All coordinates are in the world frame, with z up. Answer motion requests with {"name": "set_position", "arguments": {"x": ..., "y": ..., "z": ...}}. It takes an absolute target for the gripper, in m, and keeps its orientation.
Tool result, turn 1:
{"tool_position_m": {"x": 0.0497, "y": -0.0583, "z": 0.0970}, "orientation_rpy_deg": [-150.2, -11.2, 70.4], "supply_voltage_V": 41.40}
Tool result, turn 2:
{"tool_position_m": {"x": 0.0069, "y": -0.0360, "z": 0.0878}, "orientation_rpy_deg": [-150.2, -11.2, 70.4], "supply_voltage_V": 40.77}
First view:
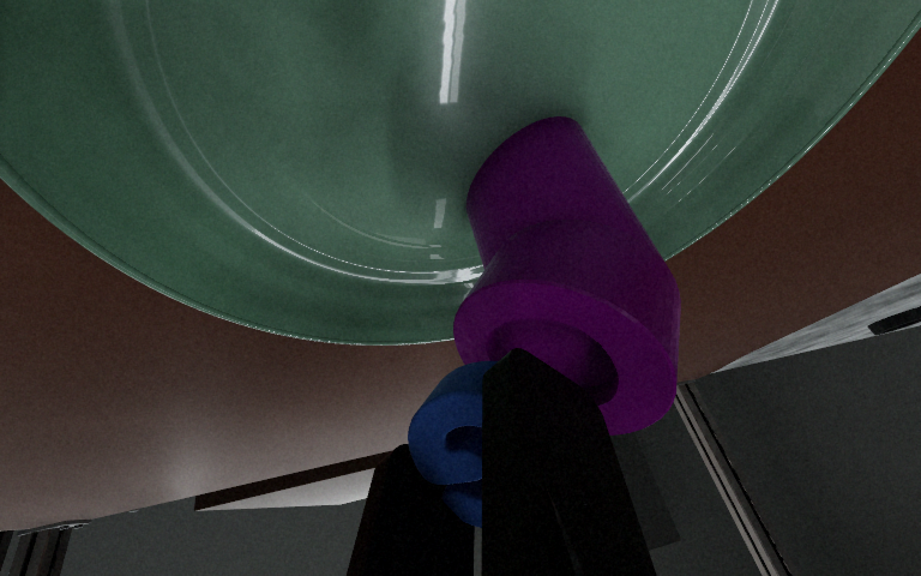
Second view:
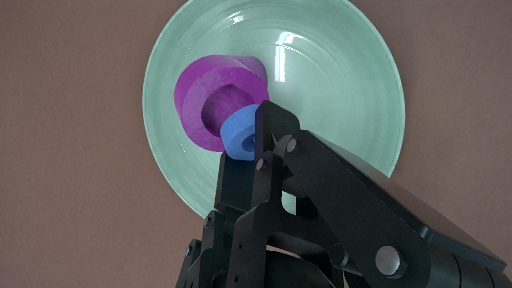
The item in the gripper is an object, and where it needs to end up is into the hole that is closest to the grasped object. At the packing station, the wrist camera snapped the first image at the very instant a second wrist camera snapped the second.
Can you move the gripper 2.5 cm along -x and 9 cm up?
{"name": "set_position", "arguments": {"x": -0.0181, "y": -0.0360, "z": 0.1778}}
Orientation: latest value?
[-150.2, -11.2, 70.4]
